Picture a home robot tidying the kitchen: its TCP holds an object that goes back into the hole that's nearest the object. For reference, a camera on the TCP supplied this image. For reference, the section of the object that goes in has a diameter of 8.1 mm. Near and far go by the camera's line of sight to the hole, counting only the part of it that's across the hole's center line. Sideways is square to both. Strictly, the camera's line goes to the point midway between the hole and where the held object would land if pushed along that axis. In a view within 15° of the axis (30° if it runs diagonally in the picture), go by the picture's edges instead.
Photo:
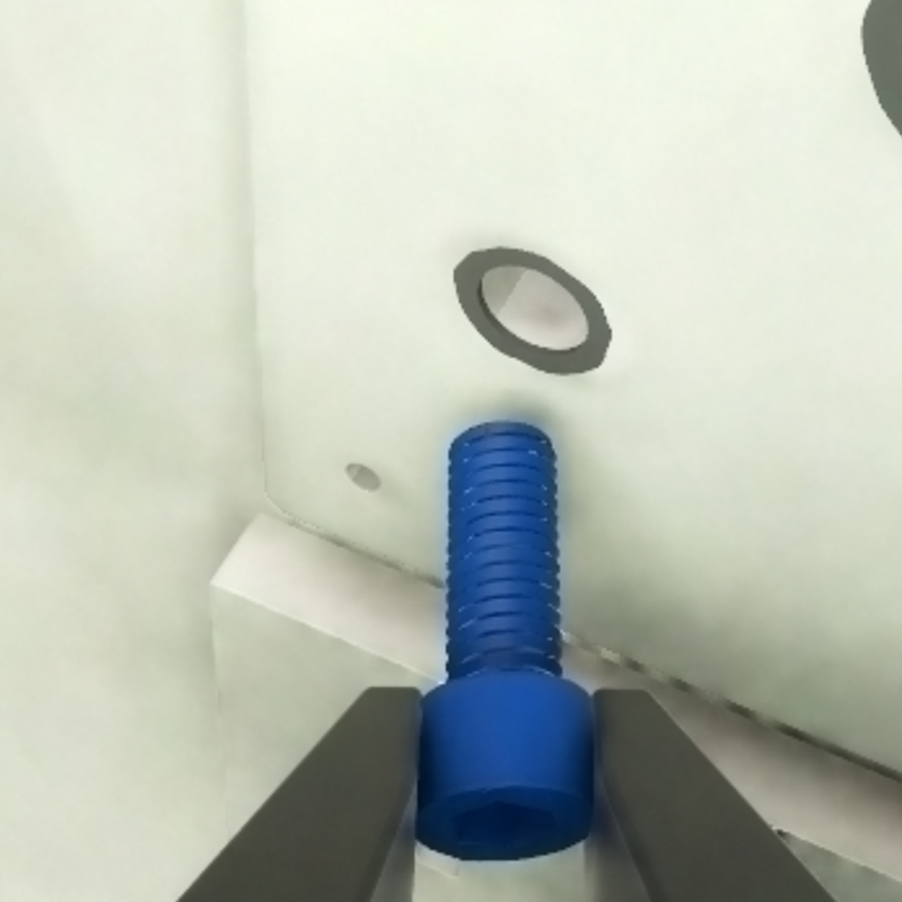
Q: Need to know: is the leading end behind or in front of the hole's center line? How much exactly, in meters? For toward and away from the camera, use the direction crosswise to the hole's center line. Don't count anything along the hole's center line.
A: Behind, 0.0094 m

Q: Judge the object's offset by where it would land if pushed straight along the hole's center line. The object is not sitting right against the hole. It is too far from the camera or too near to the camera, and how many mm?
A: Too far from the camera, by 9.4 mm.

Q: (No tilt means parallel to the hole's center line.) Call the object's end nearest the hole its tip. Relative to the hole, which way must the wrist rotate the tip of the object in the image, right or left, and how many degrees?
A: Right, 27 degrees

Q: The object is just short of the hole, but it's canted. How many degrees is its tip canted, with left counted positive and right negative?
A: +27°

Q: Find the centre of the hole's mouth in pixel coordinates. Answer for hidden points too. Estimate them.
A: x=532, y=311

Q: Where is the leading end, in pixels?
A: x=502, y=449

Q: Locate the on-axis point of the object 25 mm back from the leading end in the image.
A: x=504, y=781

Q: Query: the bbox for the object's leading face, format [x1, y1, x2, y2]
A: [448, 421, 556, 477]

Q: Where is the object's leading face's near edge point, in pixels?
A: x=518, y=421

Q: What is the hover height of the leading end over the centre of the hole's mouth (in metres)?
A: 0.0054 m

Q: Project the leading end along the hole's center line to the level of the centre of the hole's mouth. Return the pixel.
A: x=532, y=398
